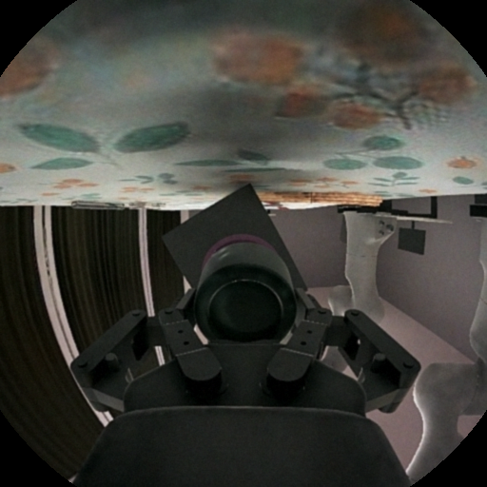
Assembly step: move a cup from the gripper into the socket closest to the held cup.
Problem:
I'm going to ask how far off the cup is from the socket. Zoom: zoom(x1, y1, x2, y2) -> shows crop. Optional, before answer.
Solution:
zoom(190, 180, 340, 330)
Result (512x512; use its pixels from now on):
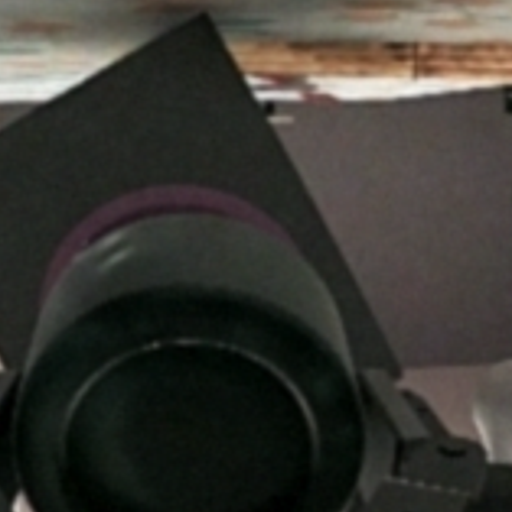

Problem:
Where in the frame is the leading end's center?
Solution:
(189, 369)

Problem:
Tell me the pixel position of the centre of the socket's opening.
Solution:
(178, 325)

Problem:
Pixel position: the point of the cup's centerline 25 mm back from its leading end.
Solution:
(189, 410)

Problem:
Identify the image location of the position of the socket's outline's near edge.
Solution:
(185, 203)

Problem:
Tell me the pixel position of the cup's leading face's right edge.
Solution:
(344, 376)

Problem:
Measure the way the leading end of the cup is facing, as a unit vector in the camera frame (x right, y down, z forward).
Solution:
[0.01, -0.14, 0.99]

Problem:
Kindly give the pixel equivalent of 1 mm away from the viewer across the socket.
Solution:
3.0

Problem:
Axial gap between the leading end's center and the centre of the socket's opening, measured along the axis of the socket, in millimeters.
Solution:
Hard to tell from this far: roughly 45 to 69 mm. A closer look would help.

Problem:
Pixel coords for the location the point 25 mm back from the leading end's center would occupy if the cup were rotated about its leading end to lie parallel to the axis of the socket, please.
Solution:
(188, 409)

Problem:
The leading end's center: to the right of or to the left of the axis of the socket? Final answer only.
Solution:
Right

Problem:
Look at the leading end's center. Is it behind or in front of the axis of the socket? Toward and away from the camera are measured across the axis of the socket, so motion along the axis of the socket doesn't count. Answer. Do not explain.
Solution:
In front

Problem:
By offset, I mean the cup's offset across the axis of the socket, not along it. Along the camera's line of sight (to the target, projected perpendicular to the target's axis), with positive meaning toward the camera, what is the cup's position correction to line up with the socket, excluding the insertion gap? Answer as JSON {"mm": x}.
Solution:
{"mm": -4.8}

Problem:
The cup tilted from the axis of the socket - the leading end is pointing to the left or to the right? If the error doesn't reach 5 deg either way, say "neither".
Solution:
neither
